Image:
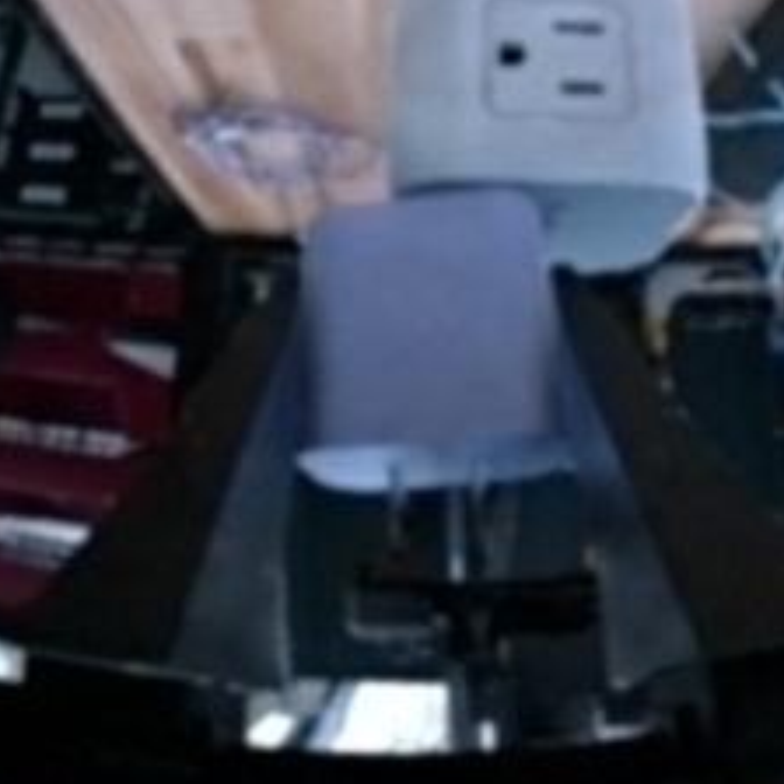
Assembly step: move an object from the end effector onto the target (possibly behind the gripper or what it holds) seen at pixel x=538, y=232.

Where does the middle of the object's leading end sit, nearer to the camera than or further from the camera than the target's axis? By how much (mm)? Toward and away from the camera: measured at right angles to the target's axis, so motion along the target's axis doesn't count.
Hard to tell from this view: probably between 21.0 mm nearer and 11.0 mm nearer. A closer look or another angle would help.
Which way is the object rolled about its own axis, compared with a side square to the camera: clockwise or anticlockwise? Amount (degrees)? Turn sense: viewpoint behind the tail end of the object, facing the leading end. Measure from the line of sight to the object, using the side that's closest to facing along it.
8° anticlockwise
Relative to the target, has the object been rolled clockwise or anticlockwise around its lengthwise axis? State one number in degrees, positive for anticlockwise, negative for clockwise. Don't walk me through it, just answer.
8
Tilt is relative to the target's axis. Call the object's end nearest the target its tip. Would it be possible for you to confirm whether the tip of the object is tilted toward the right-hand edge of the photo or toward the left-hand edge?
It is tilted toward the left-hand edge.
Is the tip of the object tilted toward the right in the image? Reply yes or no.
no
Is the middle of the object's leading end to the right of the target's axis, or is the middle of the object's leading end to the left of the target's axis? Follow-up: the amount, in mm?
21.9 mm left
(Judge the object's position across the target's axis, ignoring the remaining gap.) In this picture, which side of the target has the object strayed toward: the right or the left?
It has strayed toward the left.
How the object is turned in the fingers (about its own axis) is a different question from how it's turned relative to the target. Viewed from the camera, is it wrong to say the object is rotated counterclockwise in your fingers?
No
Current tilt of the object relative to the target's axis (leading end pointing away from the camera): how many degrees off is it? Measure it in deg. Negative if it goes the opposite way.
14
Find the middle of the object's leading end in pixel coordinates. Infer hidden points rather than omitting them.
x=424, y=236
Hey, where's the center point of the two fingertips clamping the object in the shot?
x=437, y=275
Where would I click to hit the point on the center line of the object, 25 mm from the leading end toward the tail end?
x=430, y=363
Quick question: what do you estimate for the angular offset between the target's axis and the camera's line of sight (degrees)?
72
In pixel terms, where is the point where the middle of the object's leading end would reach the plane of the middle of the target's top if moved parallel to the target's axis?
x=425, y=205
